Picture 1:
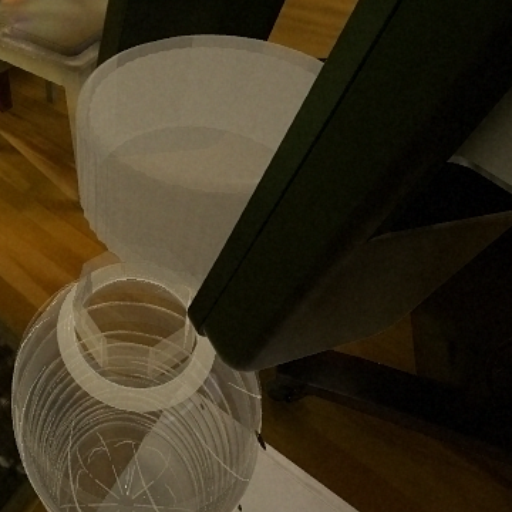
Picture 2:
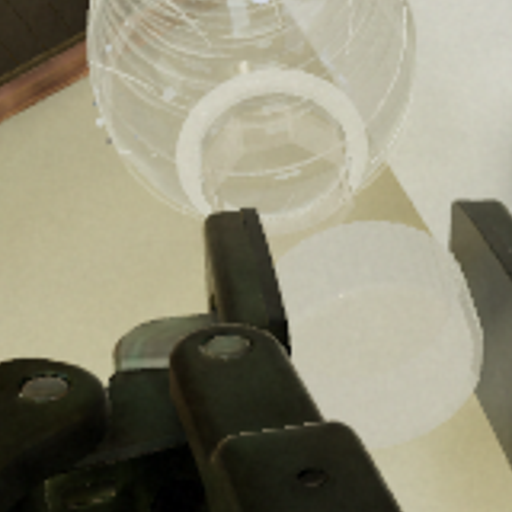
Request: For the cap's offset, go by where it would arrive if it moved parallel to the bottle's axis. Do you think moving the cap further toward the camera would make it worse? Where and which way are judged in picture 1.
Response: Yes
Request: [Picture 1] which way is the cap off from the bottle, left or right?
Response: right
